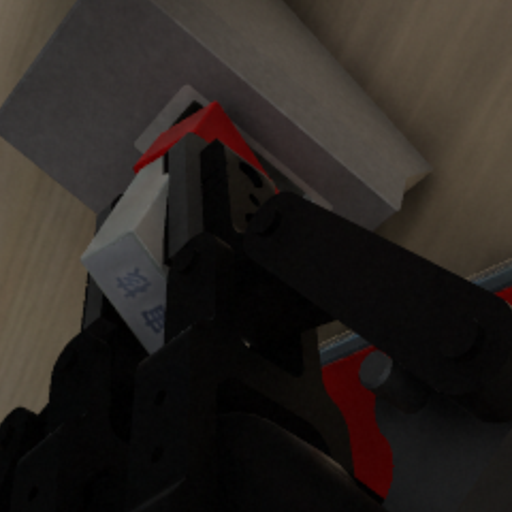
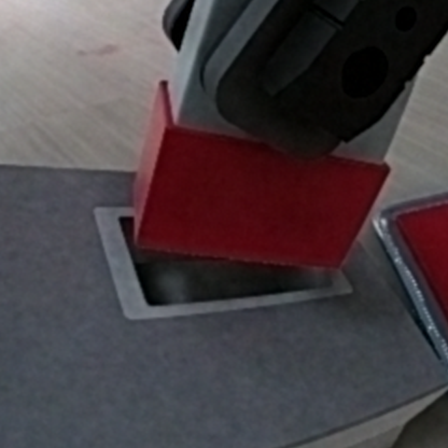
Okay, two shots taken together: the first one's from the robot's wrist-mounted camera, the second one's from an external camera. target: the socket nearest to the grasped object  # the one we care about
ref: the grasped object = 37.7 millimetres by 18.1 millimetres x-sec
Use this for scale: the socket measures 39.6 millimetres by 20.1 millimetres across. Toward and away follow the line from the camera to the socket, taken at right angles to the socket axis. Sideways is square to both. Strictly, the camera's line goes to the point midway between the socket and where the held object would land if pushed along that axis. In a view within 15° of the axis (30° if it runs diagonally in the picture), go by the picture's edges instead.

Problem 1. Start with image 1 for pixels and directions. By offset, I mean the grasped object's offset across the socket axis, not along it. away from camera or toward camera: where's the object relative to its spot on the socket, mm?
toward camera, 2.0 mm

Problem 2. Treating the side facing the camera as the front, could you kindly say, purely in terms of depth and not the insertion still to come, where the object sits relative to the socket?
In front of it

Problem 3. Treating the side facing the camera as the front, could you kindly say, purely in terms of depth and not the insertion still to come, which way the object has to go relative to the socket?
Toward the back

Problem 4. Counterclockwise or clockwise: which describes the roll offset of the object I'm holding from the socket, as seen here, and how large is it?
Clockwise, 16°.

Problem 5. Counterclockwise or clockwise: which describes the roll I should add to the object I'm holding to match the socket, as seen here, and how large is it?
Counterclockwise, 16°.

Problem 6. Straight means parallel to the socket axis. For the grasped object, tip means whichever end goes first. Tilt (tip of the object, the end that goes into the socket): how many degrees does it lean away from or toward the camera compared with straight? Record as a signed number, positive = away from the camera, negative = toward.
8°

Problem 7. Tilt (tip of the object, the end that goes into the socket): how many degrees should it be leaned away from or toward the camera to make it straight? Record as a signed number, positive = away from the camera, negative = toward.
-8°

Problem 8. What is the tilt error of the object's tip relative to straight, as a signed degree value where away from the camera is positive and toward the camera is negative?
+8°
